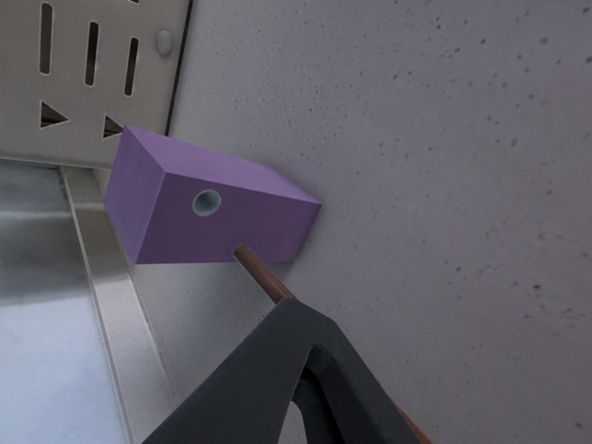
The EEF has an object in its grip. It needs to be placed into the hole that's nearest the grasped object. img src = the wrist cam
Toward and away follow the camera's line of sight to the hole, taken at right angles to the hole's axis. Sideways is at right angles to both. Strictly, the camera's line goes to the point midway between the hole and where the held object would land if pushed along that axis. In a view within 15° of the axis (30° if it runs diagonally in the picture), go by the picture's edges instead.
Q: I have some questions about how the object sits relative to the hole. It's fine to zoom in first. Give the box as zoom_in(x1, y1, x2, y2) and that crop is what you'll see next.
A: zoom_in(130, 140, 280, 290)
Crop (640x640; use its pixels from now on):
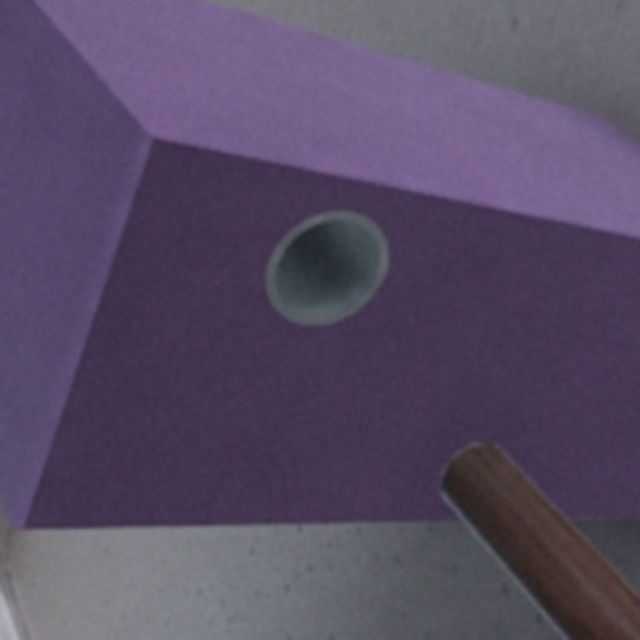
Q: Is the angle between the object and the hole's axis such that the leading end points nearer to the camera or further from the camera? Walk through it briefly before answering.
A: If it were straight, the object would be seen about 48° from end-on
It's seen about 62° from end-on
Its tail end leans 62 - 48 = 14° further from the camera, so its leading end points nearer to the camera
Answer: nearer
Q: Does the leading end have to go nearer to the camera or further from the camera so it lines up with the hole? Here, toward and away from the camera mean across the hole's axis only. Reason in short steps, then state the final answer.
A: Leading end at [464, 463], hole at [329, 269]
Gap along the axis ≈ 27.1 mm
Pushed straight in, it lands at [291, 269]
Its miss has a component of 23.6 px nearer to the camera
Scale that way ≈ 10.33 px/mm
Offset = 23.6 / 10.33 = 2.3 mm
Answer: further
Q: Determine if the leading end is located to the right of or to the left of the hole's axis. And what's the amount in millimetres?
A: left, 2.1 mm
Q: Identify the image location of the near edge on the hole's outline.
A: [298, 234]
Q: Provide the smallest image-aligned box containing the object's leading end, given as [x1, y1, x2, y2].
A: [433, 435, 494, 491]
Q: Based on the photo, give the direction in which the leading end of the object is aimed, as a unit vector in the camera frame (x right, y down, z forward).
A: [-0.67, -0.63, 0.40]
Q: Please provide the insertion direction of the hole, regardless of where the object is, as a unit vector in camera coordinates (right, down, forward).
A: [-0.61, -0.51, 0.61]
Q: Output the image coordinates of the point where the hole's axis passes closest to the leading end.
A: [504, 458]
